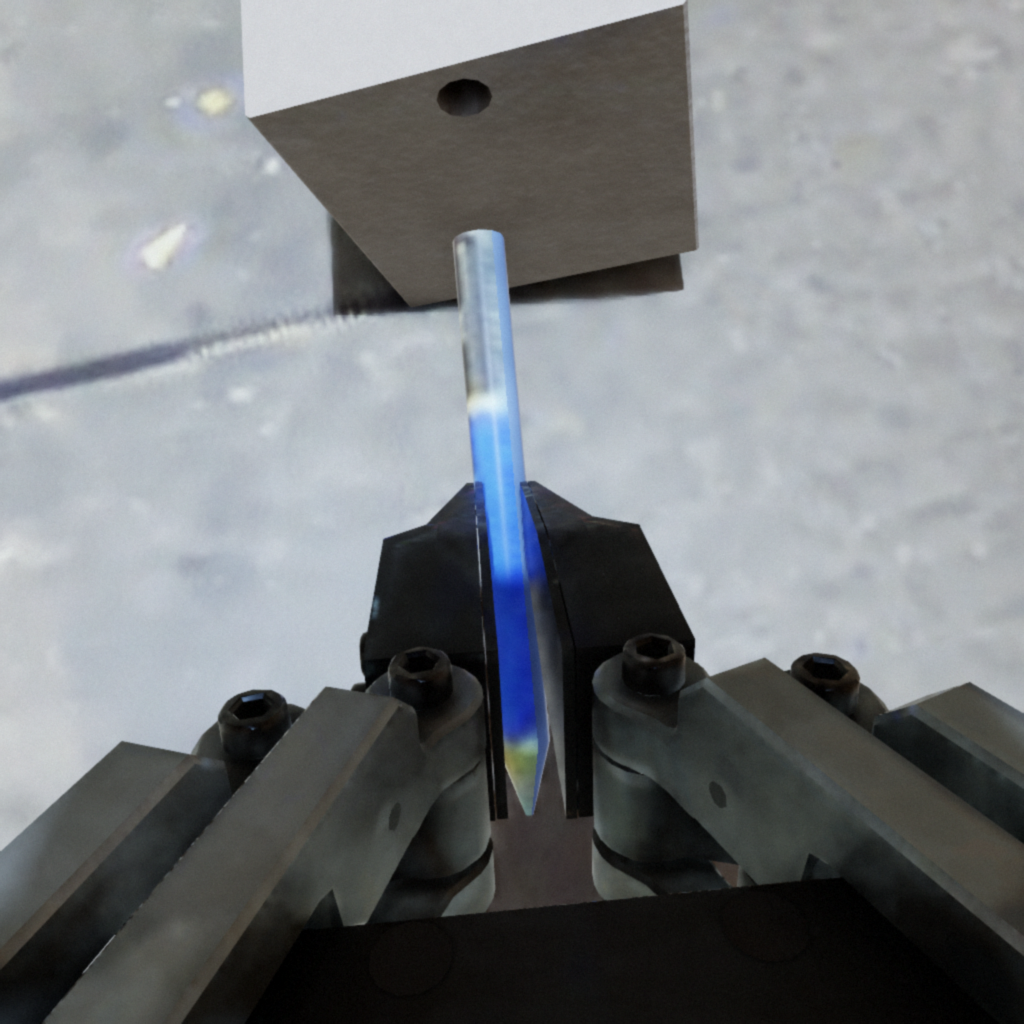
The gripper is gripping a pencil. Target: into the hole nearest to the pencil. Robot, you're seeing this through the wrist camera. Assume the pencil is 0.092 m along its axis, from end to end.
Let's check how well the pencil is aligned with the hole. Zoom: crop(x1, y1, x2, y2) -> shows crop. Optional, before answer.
crop(320, 0, 780, 460)
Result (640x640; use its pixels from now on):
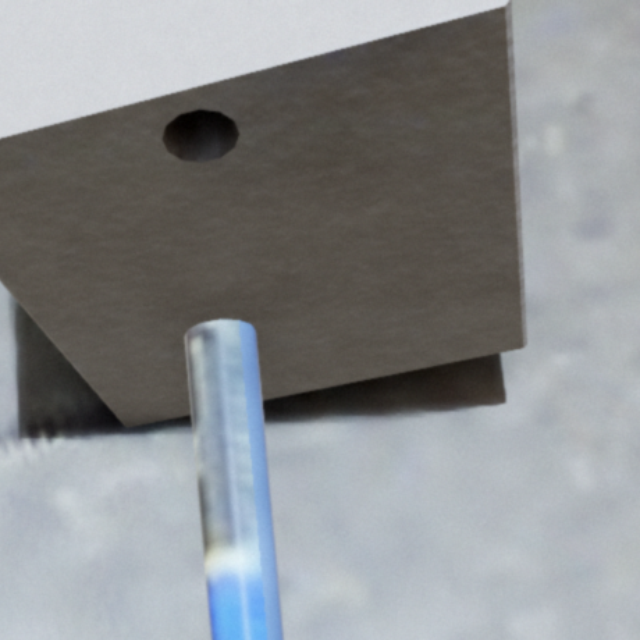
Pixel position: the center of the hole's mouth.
[200, 136]
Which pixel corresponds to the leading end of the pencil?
[220, 333]
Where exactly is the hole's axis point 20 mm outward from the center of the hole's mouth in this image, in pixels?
[215, 288]
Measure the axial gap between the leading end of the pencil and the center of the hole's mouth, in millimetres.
24.8 mm
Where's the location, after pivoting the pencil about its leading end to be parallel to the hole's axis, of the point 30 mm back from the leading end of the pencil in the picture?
[243, 578]
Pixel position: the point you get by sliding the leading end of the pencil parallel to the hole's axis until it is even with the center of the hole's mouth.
[202, 146]
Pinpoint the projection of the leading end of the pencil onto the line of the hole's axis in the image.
[219, 326]
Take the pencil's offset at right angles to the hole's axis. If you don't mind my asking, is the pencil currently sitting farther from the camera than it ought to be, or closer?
farther
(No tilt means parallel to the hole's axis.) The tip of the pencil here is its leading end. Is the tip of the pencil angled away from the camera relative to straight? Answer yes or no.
no
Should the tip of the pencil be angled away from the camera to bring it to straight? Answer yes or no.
yes
